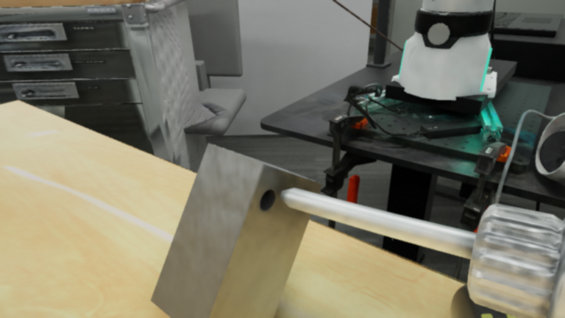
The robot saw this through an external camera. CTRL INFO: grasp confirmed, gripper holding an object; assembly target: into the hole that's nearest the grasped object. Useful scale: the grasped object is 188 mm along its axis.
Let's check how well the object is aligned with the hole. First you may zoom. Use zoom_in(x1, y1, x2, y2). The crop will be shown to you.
zoom_in(210, 130, 360, 280)
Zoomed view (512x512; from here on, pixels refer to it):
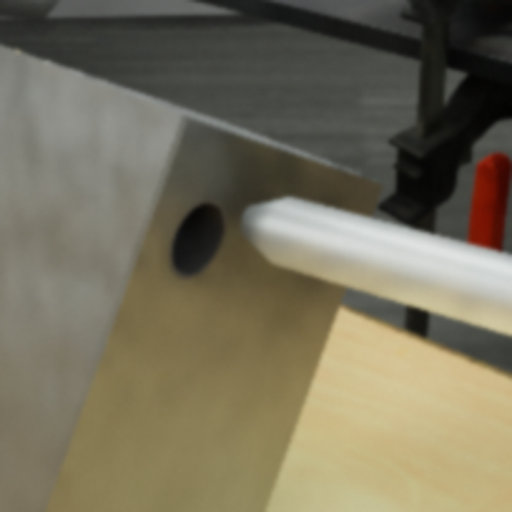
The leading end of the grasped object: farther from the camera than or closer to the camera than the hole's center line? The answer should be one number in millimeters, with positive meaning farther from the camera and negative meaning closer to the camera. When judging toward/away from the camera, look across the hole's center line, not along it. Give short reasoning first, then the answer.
Leading end at (249, 221), hole at (198, 239)
Gap along the axis ≈ 3.2 mm
Pushed straight in, it lands at (223, 210)
Its miss has a component of 11.7 px farther from the camera
Scale that way ≈ 5.83 px/mm
Offset = 11.7 / 5.83 = 2.0 mm
=> 2.0
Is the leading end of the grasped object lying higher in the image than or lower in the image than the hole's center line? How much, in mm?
Higher, 3.5 mm
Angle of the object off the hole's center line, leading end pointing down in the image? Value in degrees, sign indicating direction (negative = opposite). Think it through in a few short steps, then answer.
Leading end at (249, 221)
20 mm back along its center line: (434, 273)
If it were straight, that would be at (429, 298)
The difference has a component of 24.4 px up in the image
At about 11.7 px/mm, that's 24.4 / 11.7 = 2.1 mm
Its rear end leans asin(2.1 / 20) = 6° that way, so its leading end points down in the image
=> 6
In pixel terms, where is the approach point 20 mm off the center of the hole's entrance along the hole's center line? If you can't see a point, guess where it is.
(374, 318)
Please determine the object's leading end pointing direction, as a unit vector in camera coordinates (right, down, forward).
[-0.80, -0.17, 0.58]
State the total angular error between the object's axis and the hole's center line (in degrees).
6 deg
